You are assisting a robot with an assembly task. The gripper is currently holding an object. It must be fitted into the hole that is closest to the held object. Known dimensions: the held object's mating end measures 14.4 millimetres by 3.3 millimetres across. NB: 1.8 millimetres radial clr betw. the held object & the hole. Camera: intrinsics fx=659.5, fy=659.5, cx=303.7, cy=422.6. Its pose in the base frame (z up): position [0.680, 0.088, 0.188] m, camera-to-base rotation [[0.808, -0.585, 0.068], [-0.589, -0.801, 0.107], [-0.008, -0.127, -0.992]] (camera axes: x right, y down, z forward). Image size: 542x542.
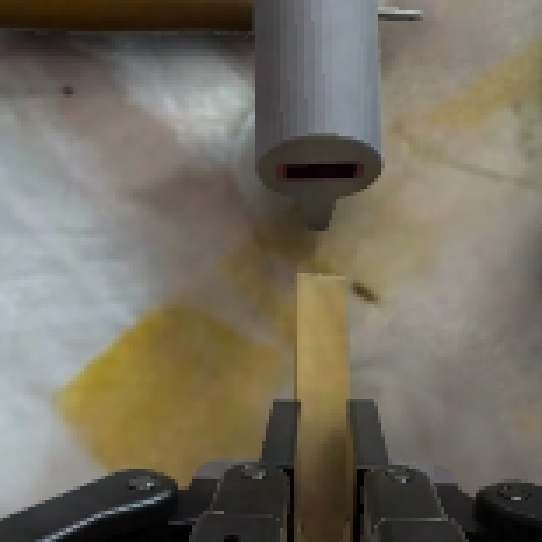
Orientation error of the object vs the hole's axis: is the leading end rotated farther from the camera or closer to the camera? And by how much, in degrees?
farther, 1°
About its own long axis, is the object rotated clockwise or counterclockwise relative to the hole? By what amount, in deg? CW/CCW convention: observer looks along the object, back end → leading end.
Hard to tell from this view: somewhere between 35° clockwise and 7° clockwise. I'd look again from closer, or from another side.
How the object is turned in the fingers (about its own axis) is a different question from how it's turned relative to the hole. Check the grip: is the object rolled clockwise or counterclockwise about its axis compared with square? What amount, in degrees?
Hard to tell from this view: somewhere between 19° clockwise and 9° counterclockwise. A closer look or another angle would help.
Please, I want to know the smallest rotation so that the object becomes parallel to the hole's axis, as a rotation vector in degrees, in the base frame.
[1, -1, 1]
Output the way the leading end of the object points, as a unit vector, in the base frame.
[0.58, 0.81, -0.02]
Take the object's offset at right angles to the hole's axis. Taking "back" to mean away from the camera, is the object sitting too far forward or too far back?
too far back
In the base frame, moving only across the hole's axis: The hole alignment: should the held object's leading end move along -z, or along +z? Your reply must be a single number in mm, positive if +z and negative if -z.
9.4
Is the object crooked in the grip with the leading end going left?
yes
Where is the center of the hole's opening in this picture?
(319, 171)
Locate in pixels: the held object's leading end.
(320, 275)
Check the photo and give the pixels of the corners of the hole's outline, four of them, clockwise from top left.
(282, 165), (357, 163), (355, 177), (283, 179)
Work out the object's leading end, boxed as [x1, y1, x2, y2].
[293, 270, 347, 280]
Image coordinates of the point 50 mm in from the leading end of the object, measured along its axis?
(323, 471)
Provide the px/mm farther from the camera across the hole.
2.1
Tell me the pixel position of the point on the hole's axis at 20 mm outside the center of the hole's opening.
(321, 250)
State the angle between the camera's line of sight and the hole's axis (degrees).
62°
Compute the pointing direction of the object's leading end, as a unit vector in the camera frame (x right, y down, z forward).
[-0.01, -0.99, 0.15]
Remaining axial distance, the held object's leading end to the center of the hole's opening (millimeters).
23.0 mm
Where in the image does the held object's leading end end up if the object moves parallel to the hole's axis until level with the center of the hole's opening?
(318, 190)
